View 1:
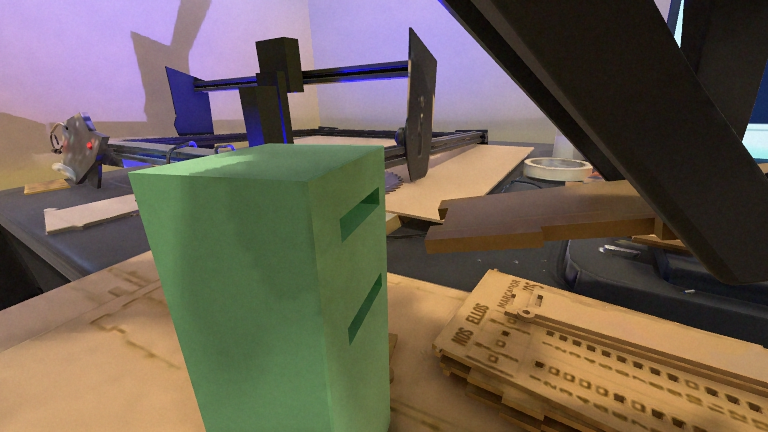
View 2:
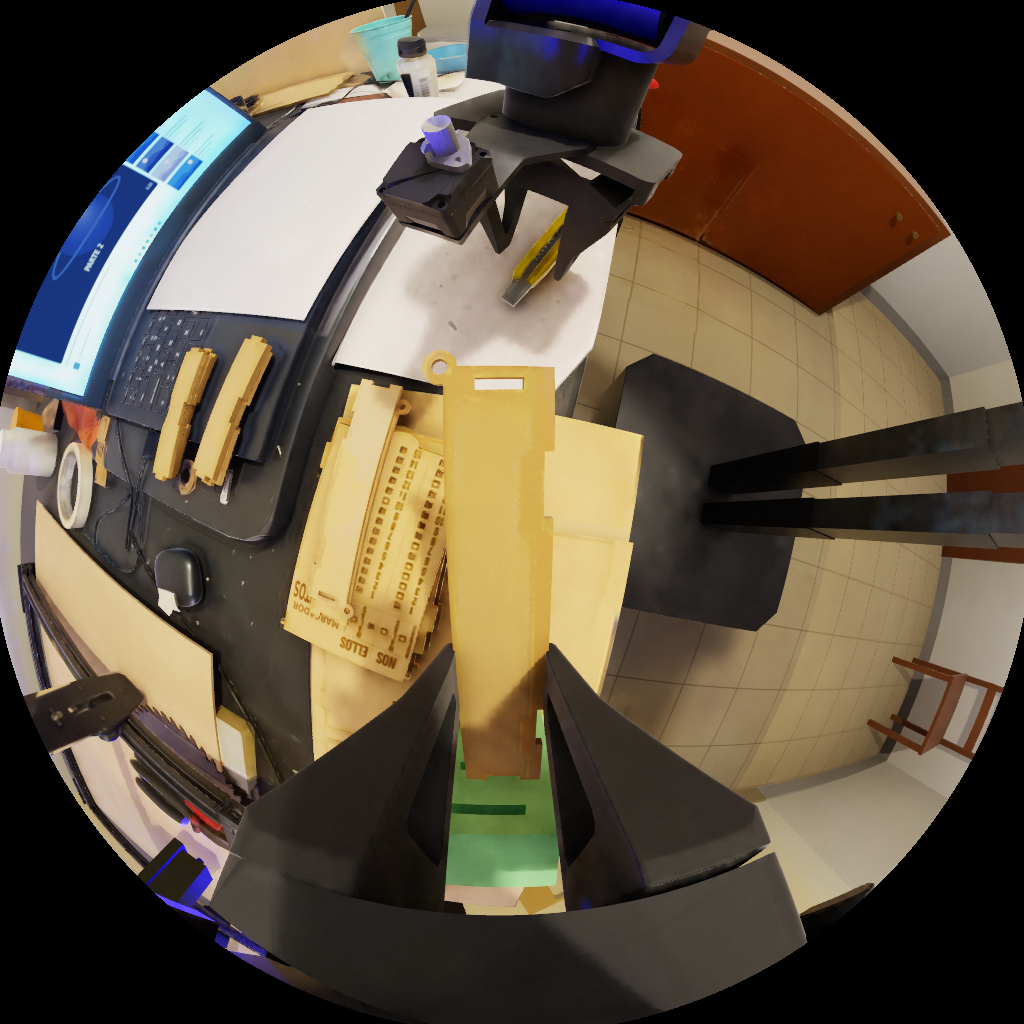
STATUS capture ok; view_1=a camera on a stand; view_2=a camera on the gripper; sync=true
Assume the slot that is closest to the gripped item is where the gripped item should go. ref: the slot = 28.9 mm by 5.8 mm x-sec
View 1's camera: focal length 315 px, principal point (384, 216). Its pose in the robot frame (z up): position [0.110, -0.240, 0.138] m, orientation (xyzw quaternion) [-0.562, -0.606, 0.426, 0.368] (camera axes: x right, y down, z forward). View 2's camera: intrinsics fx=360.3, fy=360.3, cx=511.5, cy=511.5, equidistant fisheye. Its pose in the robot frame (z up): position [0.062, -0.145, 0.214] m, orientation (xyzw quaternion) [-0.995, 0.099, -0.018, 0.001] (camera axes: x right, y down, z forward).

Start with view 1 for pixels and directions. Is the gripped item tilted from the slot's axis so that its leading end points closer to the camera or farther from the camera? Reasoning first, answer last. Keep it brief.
If it were straight, the gripped item would be seen about 84° from end-on
It's seen about 79° from end-on
Its rear end leans 84 - 79 = 5° closer to the camera, so its leading end points farther from the camera
Answer: Farther

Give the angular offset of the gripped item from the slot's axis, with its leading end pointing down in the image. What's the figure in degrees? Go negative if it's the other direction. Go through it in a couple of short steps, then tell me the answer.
Leading end at (435, 222)
30 mm back along its center line: (590, 208)
If it were straight, that would be at (586, 234)
The difference has a component of 26.0 px up in the image
At about 5.13 px/mm, that's 26.0 / 5.13 = 5.1 mm
Its rear end leans asin(5.1 / 30) = 10° that way, so its leading end points down in the image
Answer: 10

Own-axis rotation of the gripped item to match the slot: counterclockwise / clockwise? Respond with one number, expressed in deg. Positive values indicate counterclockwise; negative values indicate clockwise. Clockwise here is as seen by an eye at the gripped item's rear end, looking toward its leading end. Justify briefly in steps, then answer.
Across its leading end, its midline runs from (434, 216) to (436, 229)
Matched to the slot, that would run from (434, 216) to (436, 229)
So it's rolled about 0°
Answer: 0

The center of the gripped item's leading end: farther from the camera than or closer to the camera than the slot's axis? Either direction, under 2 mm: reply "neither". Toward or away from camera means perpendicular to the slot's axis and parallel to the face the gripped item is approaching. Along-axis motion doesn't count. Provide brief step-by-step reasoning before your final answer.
View 1: leading end at (435, 222), slot at (362, 210)
View 2: leading end at (502, 776), slot at (488, 809)
Let g be the gap along the axis, d the offset away from view 1's camera, and s the offset downward in view 1
s ≈ 1.6 mm
In view 1 it looks 16.3 mm out along the axis: 0.94 g + 0.33 d = 16.3
In view 2 it looks 5.8 mm across the axis (right is positive): -0.9 d + 0.44 s = 5.8
Solving: g = 19.3 mm, d = -5.7 mm
Answer: Closer
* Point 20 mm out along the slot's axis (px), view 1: (441, 216)
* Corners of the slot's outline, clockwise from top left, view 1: (339, 219), (379, 186), (379, 204), (341, 244)
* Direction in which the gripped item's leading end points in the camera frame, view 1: [-0.93, 0.10, 0.34]
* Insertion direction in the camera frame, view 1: [-0.96, -0.07, 0.27]
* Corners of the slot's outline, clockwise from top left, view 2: (452, 803), (526, 804), (527, 814), (450, 813)
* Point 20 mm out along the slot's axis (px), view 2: (486, 774)
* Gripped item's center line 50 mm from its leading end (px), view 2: (500, 670)
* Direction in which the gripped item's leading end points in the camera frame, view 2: [0.00, 0.98, 0.18]
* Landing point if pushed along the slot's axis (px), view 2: (504, 810)
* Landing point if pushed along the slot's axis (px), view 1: (354, 216)
